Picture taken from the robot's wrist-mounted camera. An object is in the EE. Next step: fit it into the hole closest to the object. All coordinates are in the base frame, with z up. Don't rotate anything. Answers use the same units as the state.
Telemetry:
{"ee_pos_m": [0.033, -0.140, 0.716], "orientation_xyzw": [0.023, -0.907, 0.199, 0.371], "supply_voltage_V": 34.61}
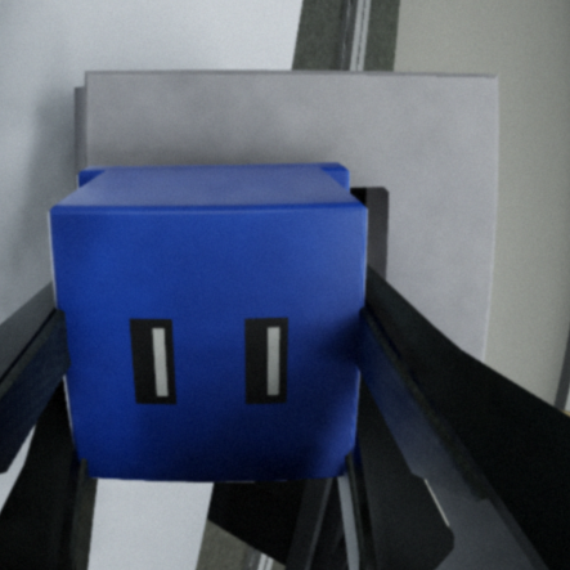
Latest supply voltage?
34.61 V
